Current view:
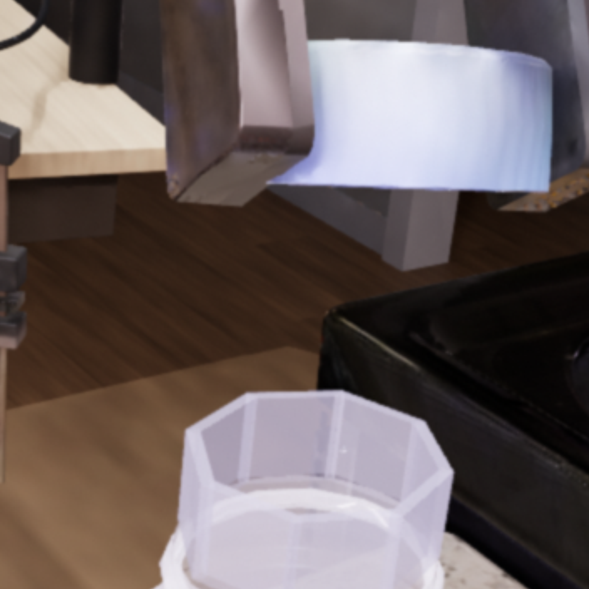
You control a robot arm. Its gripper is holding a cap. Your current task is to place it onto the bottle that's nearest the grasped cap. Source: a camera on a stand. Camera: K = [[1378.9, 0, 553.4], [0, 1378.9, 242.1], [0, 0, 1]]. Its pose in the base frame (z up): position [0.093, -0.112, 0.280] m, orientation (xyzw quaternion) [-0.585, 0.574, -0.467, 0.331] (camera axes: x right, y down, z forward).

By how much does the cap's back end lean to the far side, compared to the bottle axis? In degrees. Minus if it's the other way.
19
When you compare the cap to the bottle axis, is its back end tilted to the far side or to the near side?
Far side
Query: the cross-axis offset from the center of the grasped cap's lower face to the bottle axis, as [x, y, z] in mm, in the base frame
[-13.8, 4.3, 0.0]
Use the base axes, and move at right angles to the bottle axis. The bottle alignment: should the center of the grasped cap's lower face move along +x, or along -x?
-x
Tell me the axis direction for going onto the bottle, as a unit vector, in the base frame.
[0.00, 0.00, -1.00]
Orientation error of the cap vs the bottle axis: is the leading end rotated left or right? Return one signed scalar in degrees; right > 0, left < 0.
6
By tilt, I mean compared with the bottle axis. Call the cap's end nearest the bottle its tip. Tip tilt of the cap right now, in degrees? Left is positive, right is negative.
-6°
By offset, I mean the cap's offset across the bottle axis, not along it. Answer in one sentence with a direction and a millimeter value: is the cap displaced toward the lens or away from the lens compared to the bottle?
It is displaced 13.9 mm away from the lens.
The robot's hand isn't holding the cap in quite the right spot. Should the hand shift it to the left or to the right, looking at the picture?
It should shift it to the left.
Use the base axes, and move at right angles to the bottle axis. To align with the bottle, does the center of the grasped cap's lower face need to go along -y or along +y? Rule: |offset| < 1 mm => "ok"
+y
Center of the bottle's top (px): (320, 450)
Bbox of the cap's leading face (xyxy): [236, 182, 548, 193]
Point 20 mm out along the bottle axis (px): (342, 273)
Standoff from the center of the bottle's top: 24.8 mm
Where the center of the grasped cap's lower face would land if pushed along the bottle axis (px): (366, 393)
